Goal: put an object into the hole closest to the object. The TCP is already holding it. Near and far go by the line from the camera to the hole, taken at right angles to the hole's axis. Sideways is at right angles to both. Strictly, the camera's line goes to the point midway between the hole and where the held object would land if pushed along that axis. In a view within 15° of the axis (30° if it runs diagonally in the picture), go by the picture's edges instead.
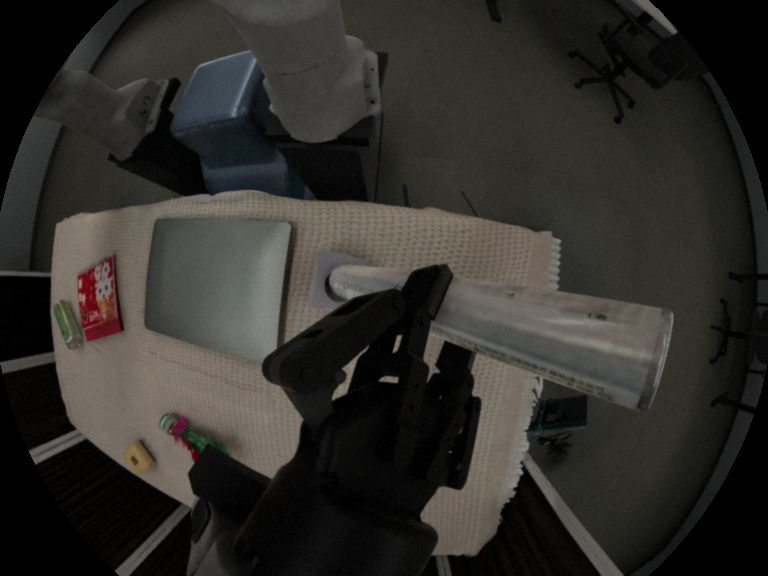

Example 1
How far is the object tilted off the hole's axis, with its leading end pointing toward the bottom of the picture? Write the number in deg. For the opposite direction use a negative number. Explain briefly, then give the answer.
Leading end at (343,280)
50 mm back along its center line: (361,284)
If it were straight, that would be at (360,272)
The difference has a component of 11.7 px toward the bottom of the picture
At about 0.98 px/mm, that's 11.7 / 0.98 = 11.9 mm
Its rear end leans asin(11.9 / 50) = 14° that way, so its leading end points toward the top of the picture
=> -14

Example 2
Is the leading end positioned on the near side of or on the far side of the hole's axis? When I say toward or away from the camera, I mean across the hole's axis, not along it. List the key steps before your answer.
Leading end at (343,280), hole at (339,286)
Gap along the axis ≈ 8.4 mm
Pushed straight in, it lands at (341,281)
Its miss has a component of 3.4 px to the far side
Scale that way ≈ 0.77 px/mm
Offset = 3.4 / 0.77 = 4.4 mm
=> Far side
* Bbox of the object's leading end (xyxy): [328, 264, 357, 295]
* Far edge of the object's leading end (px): (357,274)
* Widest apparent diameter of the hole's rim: 32 px
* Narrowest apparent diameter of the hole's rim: 29 px
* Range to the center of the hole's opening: 32.7 cm
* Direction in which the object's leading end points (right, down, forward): [-0.49, -0.12, 0.87]
